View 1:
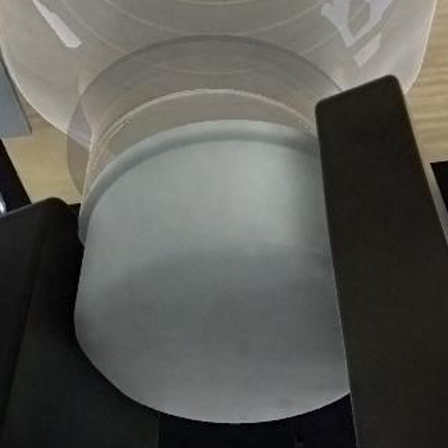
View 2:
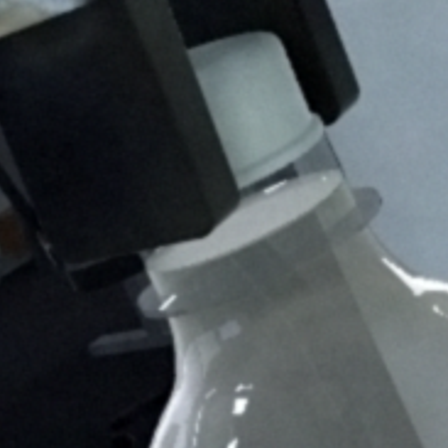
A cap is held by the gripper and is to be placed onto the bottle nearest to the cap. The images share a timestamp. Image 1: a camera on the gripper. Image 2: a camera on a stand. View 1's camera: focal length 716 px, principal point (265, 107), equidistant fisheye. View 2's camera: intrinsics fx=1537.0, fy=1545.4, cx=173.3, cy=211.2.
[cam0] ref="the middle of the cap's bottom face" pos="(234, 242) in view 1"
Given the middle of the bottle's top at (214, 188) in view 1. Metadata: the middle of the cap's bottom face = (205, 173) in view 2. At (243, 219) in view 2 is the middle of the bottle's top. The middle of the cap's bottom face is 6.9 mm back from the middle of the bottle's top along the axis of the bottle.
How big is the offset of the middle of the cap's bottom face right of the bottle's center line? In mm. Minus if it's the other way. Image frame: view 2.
-1.7
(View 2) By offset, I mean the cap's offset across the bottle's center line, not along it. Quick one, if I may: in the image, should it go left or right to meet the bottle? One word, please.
right
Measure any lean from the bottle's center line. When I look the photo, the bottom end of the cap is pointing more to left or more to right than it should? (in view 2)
left
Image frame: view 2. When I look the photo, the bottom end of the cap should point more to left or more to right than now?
right
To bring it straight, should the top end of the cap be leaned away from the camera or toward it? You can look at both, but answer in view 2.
Lean it 3 degrees away from the camera.
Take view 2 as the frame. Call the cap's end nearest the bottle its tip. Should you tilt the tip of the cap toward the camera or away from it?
toward
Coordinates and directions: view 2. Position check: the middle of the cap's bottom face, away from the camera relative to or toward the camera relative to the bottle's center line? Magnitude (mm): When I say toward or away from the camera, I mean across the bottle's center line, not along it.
toward, 0.8 mm
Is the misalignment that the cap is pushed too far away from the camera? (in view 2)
No
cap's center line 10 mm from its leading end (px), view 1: (234, 328)
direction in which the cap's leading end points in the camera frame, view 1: [-0.03, -0.58, 0.81]
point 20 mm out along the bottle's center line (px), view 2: (169, 61)
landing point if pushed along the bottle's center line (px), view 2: (230, 227)
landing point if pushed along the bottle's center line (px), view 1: (233, 188)
